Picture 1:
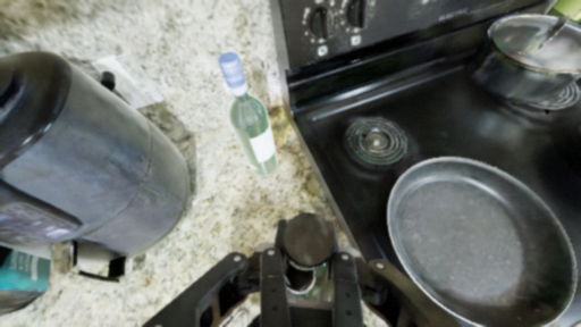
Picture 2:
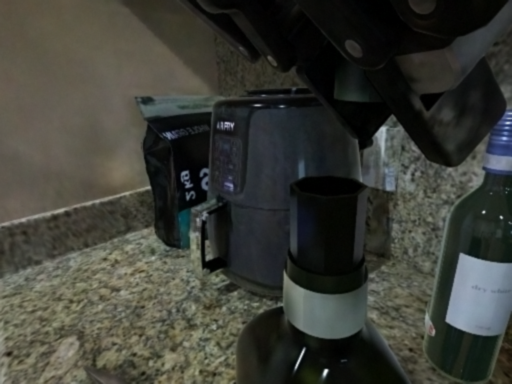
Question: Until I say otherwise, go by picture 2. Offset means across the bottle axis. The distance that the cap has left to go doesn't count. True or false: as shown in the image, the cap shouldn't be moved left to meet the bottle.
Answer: False
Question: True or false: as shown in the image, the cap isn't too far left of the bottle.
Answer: True
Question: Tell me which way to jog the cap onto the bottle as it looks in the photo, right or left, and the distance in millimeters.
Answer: Left, 16.0 millimeters
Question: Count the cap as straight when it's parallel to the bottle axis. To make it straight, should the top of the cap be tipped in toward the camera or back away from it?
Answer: It should be tipped 3.3 degrees back away from the camera.
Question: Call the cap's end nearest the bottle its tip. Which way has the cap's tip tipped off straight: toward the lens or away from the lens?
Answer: Away from the lens, by 3.3°.
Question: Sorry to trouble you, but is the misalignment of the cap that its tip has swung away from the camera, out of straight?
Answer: Yes
